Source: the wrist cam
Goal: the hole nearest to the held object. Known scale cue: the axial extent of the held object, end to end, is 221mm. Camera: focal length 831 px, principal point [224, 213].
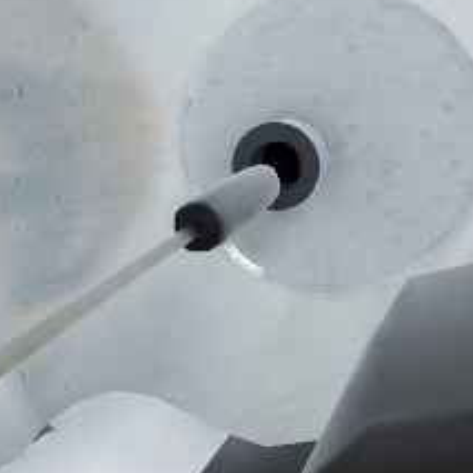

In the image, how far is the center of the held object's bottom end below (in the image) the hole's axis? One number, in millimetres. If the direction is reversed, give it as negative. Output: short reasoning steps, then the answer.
Leading end at [260, 184], hole at [275, 166]
Gap along the axis ≈ 27.8 mm
Pushed straight in, it lands at [273, 175]
Its miss has a component of 8.6 px down in the image
Scale that way ≈ 3.02 px/mm
Offset = 8.6 / 3.02 = 2.8 mm
So: +2.8

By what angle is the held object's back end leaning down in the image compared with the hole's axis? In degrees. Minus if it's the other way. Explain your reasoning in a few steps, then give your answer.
Leading end at [260, 184]
50 mm back along its center line: [225, 208]
If it were straight, that would be at [228, 206]
The difference has a component of 2.1 px down in the image
At about 4.13 px/mm, that's 2.1 / 4.13 = 0.5 mm
Its back end leans asin(0.5 / 50) = 1° that way, so its leading end points up in the image
So: +1

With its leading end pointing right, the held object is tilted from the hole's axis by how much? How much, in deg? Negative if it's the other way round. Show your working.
Leading end at [260, 184]
50 mm back along its center line: [225, 208]
If it were straight, that would be at [228, 206]
The difference has a component of 3.1 px left
At about 4.09 px/mm, that's 3.1 / 4.09 = 0.8 mm
Its back end leans asin(0.8 / 50) = 1° that way, so its leading end points right
So: +1
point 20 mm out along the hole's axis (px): [266, 172]
